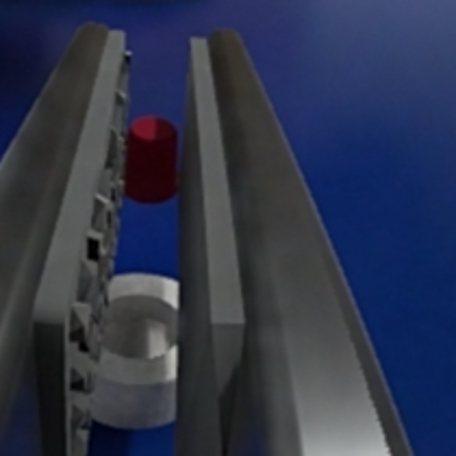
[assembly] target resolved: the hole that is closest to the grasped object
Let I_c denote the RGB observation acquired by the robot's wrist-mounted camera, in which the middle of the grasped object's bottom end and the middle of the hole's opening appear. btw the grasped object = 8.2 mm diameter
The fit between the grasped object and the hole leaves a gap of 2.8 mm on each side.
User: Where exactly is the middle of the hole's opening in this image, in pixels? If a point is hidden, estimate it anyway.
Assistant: (138, 325)
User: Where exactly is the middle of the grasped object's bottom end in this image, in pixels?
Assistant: (149, 186)
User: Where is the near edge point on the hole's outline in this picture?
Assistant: (135, 359)
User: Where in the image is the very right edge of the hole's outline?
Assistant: (183, 326)
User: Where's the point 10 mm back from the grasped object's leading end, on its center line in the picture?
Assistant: (153, 128)
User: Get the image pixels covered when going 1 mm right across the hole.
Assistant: 6.6
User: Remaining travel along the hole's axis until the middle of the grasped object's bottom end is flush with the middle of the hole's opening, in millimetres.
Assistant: 22.8 mm
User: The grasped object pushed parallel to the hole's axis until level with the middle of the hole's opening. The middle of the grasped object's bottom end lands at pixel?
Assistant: (142, 296)
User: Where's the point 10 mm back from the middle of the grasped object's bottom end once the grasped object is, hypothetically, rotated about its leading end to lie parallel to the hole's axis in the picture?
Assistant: (152, 126)
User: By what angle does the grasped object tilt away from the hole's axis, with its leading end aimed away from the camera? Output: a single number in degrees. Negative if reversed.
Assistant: 2
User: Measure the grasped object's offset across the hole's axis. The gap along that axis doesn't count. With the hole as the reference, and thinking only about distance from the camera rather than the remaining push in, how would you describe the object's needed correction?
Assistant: Closer to the camera
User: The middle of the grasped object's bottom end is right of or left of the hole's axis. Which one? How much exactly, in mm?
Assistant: right, 0.5 mm
